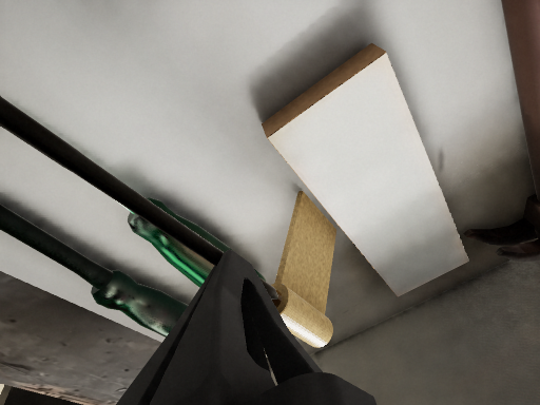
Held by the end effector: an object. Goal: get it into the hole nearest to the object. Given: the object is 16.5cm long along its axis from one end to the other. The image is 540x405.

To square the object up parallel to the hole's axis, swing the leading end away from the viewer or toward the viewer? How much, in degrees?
6° away

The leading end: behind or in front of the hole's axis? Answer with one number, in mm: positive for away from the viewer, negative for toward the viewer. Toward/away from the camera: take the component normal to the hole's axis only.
-2.4
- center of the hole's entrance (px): [273, 299]
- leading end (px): [276, 297]
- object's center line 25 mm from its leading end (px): [240, 273]
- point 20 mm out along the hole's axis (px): [247, 282]
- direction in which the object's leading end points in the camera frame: [0.64, 0.58, 0.51]
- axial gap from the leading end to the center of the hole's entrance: 1.4 mm
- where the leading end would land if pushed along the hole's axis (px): [278, 298]
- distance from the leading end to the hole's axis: 3.0 mm
